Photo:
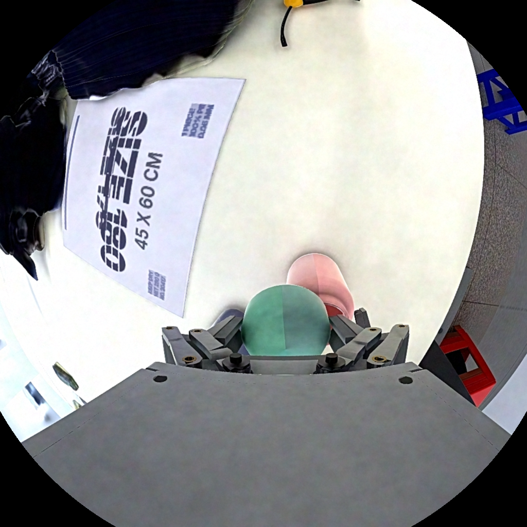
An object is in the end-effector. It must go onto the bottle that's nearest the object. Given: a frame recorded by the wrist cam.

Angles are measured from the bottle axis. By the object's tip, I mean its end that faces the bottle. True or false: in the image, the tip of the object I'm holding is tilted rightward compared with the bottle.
False
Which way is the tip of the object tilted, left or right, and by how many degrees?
Left, 4 degrees
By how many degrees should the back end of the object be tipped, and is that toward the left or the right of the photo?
4°, toward the left.
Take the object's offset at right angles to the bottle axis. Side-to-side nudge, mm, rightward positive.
32.0 mm
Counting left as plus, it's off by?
32.0 mm
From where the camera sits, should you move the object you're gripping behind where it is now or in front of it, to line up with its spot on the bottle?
Behind
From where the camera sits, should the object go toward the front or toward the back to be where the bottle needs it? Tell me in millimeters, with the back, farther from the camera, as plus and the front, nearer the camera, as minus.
+14.1 mm
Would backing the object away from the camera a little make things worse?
No
